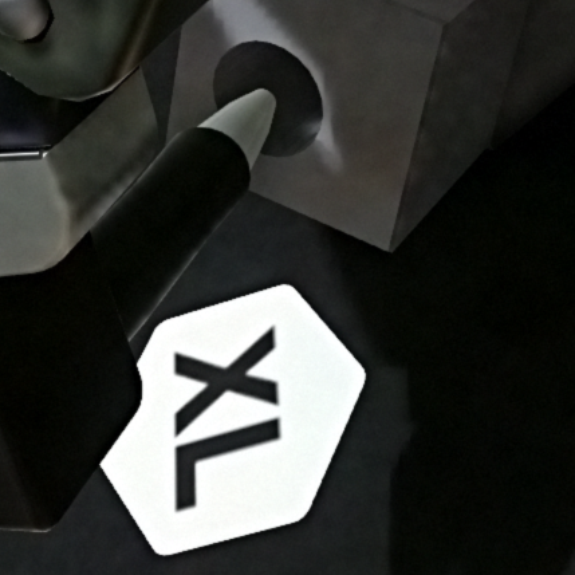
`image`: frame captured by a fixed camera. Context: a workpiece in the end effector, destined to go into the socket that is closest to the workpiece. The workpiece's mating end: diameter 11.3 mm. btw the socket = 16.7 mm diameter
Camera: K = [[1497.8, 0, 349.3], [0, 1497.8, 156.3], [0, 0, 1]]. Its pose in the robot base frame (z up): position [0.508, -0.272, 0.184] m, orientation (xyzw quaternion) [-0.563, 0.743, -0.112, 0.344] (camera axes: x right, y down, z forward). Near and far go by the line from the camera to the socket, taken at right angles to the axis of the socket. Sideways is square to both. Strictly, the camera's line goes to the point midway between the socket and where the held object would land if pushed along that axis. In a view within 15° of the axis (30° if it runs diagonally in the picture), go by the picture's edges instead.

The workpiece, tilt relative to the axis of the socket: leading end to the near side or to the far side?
far side
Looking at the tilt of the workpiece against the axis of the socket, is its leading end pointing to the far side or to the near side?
far side
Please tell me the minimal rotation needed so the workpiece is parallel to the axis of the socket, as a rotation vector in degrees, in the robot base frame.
[0, 6, -5]
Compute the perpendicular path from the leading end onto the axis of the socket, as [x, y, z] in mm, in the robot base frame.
[-0.1, 0.1, -0.2]
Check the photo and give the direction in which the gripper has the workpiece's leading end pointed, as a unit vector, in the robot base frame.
[0.84, -0.30, -0.45]
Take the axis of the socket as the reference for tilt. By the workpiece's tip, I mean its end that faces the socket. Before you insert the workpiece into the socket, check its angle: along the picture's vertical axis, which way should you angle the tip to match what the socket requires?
Down
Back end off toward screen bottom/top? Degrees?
Toward screen bottom, 7°
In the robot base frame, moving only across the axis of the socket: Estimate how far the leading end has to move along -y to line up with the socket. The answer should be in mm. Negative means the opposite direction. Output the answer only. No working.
-0.1
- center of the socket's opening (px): (267, 99)
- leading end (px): (263, 100)
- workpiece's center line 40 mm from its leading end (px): (126, 265)
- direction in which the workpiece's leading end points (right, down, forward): [0.33, -0.49, 0.81]
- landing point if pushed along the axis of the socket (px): (267, 98)
